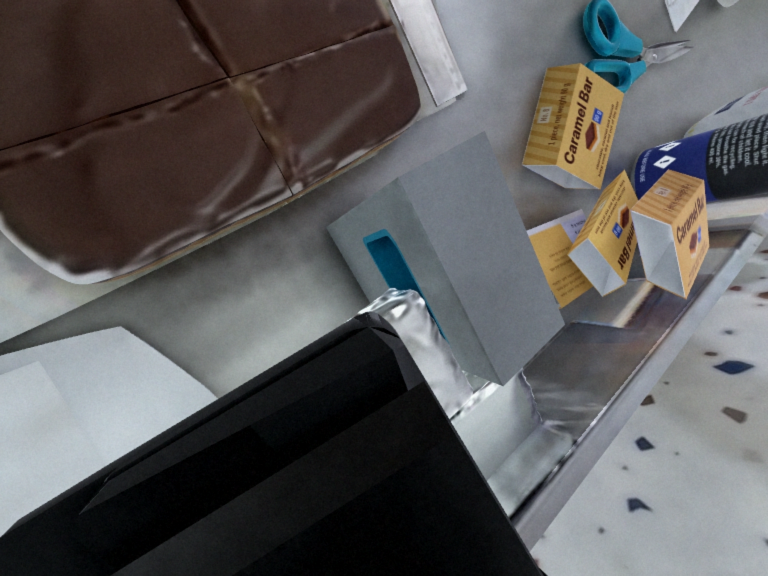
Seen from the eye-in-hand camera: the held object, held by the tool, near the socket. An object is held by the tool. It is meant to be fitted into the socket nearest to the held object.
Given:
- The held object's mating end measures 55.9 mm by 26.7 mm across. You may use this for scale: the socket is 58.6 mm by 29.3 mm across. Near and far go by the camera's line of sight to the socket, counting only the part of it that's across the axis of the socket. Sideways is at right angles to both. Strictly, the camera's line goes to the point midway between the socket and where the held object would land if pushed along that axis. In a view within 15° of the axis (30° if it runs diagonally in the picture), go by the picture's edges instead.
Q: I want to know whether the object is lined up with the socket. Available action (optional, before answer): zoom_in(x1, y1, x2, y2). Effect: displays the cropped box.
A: zoom_in(250, 130, 640, 520)
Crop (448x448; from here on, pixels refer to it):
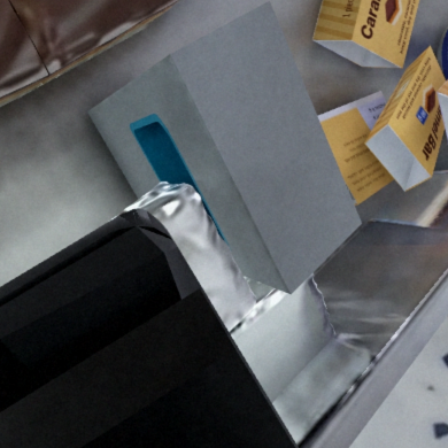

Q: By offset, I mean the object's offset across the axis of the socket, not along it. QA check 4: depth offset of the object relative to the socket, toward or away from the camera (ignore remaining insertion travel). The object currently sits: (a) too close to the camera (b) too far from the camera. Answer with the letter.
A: a

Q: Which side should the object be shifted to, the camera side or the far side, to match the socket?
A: The far side, 7 mm.

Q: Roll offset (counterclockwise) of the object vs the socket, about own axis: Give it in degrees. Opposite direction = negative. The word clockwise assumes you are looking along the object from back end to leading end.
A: -1

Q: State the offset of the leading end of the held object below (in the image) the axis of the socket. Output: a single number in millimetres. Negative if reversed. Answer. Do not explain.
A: 25

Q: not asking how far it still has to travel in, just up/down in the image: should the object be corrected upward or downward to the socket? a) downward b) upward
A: b

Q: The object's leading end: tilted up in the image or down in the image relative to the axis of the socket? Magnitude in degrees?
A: 0°

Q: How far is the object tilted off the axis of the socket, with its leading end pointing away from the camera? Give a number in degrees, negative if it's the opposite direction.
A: -2
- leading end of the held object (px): (213, 238)
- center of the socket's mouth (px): (178, 186)
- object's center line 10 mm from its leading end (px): (194, 254)
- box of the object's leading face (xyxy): [171, 181, 258, 295]
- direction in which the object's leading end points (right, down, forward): [0.78, -0.55, 0.31]
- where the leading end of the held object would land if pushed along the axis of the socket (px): (222, 230)
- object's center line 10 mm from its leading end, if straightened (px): (194, 253)
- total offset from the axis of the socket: 26 mm
